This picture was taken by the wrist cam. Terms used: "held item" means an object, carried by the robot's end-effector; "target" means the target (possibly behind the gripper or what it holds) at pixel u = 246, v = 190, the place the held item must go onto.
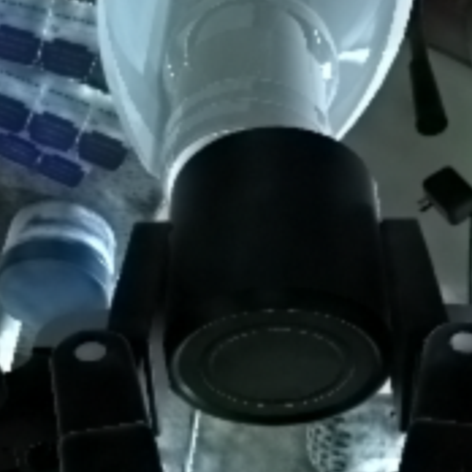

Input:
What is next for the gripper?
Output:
Move the object 5.5 mm left. Then push it straight on.
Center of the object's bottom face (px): (273, 201)
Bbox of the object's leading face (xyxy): [171, 124, 376, 266]
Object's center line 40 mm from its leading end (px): (276, 368)
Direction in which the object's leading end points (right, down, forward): [-0.02, -0.71, 0.71]
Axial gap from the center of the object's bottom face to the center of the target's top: 1.6 mm
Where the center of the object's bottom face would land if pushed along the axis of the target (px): (273, 195)
